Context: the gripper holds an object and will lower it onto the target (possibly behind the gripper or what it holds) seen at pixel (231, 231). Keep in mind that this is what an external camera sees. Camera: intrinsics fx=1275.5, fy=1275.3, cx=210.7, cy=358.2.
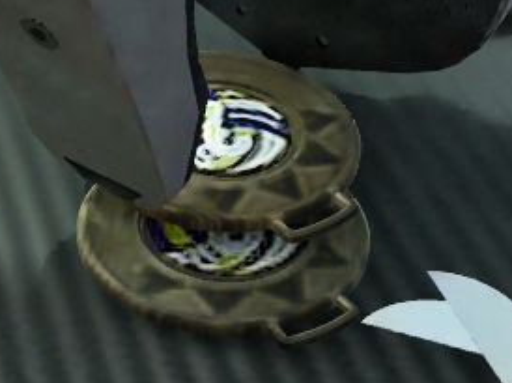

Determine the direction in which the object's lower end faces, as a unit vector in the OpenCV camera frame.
[-0.08, 0.69, 0.72]

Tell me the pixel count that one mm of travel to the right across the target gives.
7.9

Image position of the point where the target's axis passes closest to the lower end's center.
(232, 212)

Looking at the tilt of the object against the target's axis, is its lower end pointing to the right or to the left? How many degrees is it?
left, 2°

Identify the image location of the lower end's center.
(226, 148)

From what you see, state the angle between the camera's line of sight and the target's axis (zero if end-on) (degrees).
51°

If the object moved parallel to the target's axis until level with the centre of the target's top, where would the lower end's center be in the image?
(225, 167)

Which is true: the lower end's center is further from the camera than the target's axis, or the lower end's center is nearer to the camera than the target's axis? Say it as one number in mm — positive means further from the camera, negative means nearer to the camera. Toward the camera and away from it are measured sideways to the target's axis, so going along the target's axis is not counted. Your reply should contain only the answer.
13.5

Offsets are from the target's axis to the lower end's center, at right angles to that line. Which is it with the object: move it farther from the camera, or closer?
Move it closer to the camera, 13.5 mm.

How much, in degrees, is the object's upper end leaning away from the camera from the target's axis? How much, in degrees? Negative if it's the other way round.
-1
